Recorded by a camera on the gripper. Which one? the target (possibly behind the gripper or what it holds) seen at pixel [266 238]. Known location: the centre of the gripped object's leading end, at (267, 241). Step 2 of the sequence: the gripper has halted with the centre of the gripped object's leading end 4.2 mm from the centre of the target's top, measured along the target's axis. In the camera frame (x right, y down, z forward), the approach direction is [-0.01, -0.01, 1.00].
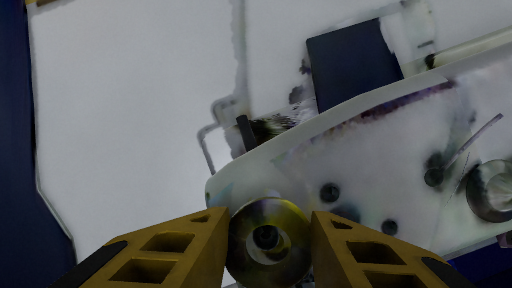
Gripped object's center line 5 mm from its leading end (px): (267, 247)
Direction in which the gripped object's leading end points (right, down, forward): [0.07, -0.06, 1.00]
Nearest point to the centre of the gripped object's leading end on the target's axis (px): (267, 242)
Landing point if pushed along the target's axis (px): (266, 237)
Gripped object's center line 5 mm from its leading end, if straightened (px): (268, 247)
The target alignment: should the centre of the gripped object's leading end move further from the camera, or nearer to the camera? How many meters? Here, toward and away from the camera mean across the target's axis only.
0.0002 m further
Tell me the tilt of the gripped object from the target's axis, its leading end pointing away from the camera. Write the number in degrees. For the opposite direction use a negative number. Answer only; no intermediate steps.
-2
